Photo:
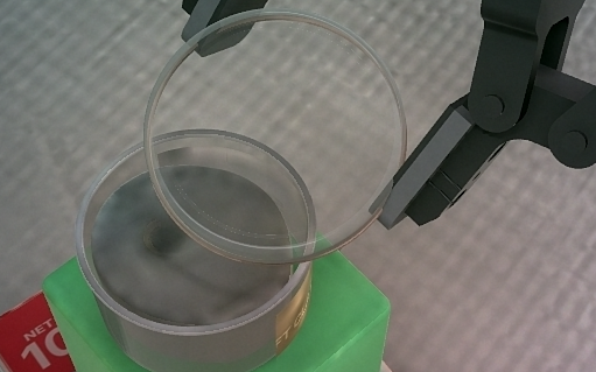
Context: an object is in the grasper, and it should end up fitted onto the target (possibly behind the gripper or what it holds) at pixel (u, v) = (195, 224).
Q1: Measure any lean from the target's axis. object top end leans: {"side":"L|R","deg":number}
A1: {"side":"L","deg":5}
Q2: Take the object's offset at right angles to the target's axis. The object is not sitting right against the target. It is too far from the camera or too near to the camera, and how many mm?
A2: Too far from the camera, by 14.5 mm.
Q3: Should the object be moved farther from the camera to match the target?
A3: No
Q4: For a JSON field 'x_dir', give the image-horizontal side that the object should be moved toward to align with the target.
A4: left
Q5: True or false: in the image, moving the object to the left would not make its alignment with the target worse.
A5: True
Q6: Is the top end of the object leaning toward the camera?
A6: Yes
